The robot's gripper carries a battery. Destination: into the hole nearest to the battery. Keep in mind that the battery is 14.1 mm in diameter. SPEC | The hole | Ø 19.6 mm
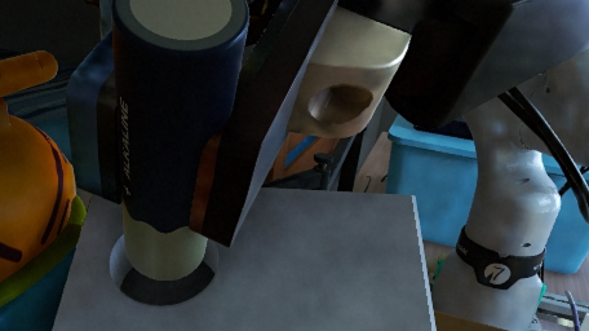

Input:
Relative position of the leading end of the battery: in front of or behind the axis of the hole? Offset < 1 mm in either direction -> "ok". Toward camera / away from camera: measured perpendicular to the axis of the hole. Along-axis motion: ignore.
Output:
ok

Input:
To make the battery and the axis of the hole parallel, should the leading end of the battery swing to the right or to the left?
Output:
Right

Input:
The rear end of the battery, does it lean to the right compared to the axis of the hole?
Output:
Yes

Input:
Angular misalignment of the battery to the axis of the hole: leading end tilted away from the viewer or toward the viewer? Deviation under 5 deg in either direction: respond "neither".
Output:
Away

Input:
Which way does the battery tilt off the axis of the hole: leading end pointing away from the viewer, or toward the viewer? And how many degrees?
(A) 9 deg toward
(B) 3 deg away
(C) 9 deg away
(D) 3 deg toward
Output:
C

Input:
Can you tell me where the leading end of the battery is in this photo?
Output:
(165, 249)

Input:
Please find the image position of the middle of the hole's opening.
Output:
(164, 258)

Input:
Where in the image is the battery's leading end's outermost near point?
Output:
(170, 284)

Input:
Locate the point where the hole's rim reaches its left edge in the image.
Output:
(109, 267)

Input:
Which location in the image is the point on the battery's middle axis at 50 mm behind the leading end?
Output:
(181, 8)

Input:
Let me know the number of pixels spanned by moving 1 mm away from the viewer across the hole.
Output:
4.5

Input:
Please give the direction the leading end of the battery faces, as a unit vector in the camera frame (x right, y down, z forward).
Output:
[-0.11, 0.49, 0.87]

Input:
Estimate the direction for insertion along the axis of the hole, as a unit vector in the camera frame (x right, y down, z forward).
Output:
[0.02, 0.60, 0.80]

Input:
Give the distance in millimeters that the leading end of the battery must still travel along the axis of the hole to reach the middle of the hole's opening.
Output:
2.2 mm

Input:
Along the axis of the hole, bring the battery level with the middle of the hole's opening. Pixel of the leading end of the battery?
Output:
(166, 256)

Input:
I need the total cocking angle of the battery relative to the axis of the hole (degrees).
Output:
11 deg
